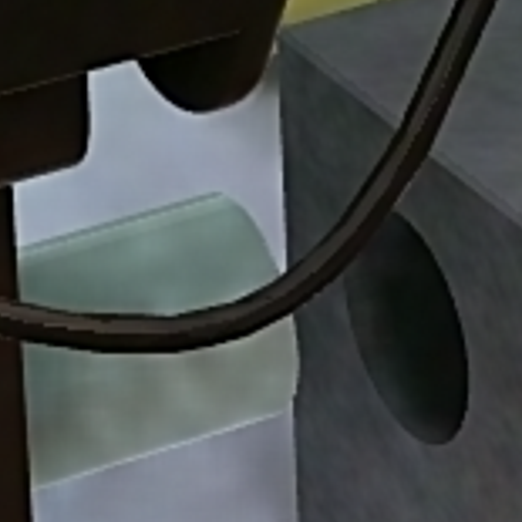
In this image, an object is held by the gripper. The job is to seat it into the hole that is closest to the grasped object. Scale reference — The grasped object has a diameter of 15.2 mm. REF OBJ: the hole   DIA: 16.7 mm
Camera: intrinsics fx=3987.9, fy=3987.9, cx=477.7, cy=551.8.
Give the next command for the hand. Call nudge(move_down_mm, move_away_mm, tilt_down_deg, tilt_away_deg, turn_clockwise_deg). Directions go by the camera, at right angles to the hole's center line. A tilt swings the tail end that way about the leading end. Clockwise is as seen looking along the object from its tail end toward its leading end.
nudge(4.5, -0.1, 0, -3, 0)

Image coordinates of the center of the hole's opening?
[404, 325]

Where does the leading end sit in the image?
[249, 302]

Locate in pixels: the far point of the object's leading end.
[213, 314]

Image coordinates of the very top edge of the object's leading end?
[215, 191]

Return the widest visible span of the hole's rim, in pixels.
250 px

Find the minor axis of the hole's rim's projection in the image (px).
106 px

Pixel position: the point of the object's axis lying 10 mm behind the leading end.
[110, 344]

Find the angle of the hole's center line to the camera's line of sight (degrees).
65°

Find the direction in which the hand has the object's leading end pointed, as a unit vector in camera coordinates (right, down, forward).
[0.88, -0.29, 0.37]

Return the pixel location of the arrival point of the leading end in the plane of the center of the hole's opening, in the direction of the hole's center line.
[384, 261]

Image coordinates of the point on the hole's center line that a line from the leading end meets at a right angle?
[270, 367]
